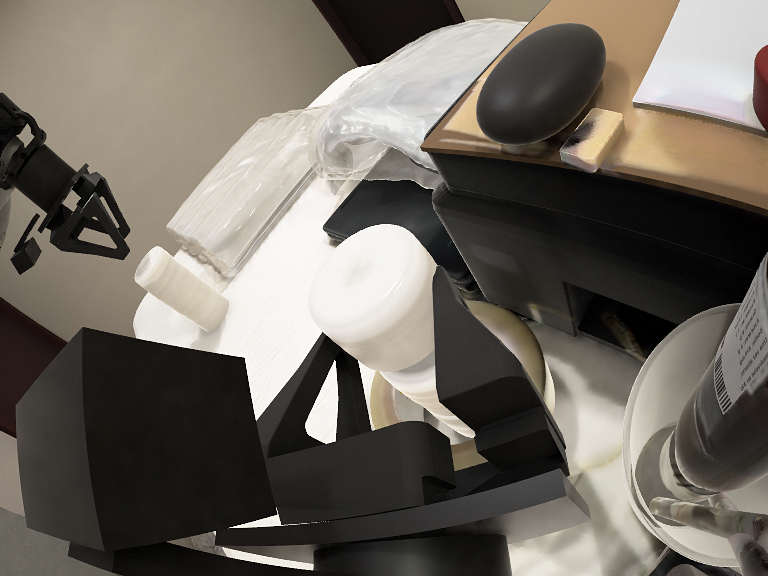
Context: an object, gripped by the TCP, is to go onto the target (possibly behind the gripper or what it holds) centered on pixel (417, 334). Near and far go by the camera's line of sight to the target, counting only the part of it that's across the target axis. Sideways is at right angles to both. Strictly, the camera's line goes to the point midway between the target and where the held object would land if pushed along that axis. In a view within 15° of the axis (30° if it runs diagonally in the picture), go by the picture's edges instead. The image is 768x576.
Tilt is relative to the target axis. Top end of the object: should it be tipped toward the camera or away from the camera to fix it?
toward

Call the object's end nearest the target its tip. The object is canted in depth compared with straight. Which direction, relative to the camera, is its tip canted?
Toward the camera

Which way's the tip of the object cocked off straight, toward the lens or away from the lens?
Toward
